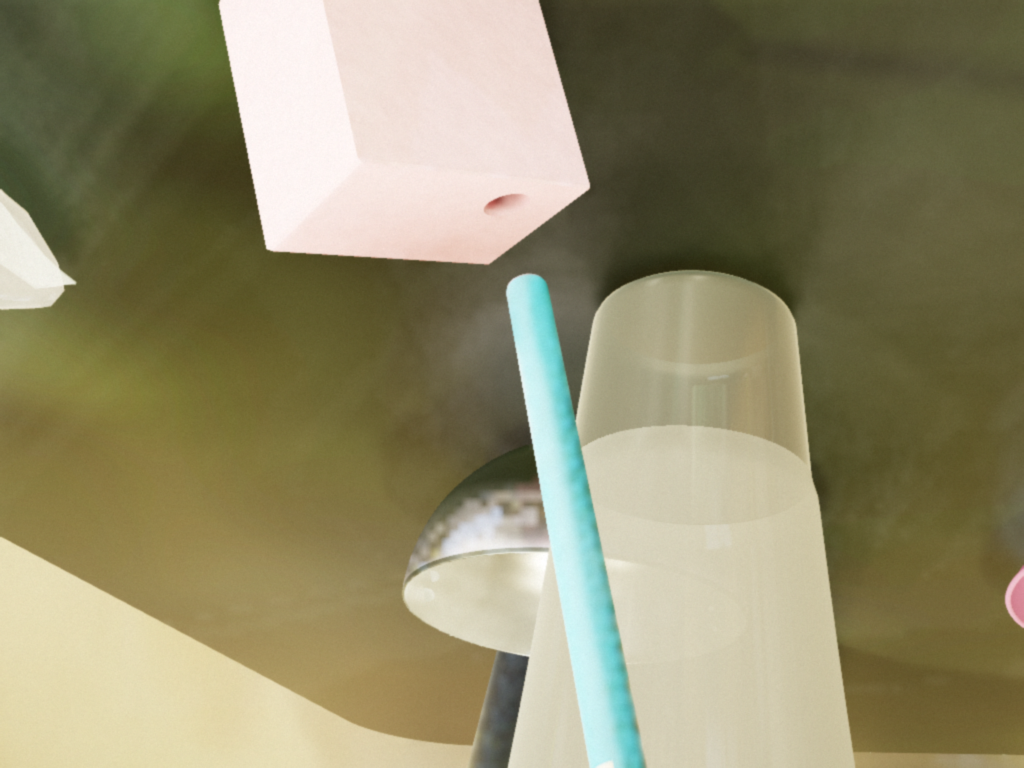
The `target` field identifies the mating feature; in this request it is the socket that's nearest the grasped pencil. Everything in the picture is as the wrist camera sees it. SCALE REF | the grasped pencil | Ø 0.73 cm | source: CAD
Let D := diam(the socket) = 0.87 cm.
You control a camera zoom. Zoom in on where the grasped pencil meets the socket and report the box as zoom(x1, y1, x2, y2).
zoom(360, 100, 720, 460)
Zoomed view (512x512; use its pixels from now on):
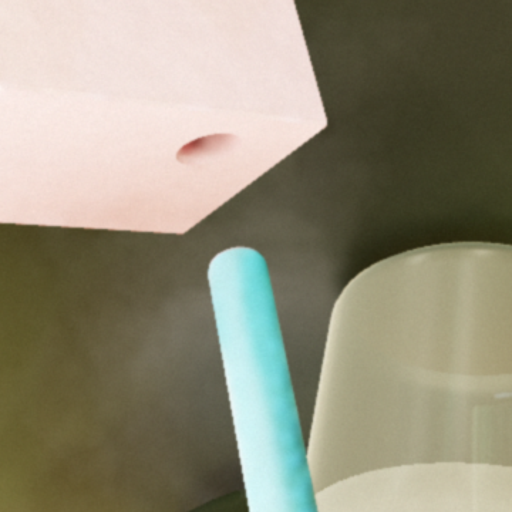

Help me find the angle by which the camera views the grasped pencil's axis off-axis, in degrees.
46.0°

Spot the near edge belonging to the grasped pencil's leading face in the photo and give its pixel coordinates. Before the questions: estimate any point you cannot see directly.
[231, 243]

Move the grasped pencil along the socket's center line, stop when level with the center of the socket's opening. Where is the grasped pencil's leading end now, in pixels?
[204, 139]

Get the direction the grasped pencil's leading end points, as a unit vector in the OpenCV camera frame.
[-0.13, -0.76, 0.64]

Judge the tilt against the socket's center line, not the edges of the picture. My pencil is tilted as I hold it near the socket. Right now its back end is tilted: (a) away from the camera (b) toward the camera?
b

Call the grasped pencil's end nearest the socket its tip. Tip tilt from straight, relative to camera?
24.2° away from the camera.

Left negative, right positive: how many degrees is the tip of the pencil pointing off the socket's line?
2.5°

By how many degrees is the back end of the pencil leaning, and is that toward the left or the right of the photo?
2.5°, toward the left.

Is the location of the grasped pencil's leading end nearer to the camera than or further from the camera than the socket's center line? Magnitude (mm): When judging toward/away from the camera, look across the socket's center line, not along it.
nearer, 3.3 mm

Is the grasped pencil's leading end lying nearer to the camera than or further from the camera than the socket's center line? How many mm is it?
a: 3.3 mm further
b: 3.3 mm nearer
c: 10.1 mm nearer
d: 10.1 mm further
b

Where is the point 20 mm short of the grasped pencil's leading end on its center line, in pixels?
[260, 387]

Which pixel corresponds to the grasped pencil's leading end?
[236, 264]

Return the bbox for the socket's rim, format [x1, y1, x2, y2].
[175, 133, 242, 165]

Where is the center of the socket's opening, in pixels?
[209, 149]

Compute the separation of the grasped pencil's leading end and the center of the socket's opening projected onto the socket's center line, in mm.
17.1 mm

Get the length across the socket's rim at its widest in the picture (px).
68 px

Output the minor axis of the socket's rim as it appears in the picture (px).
28 px
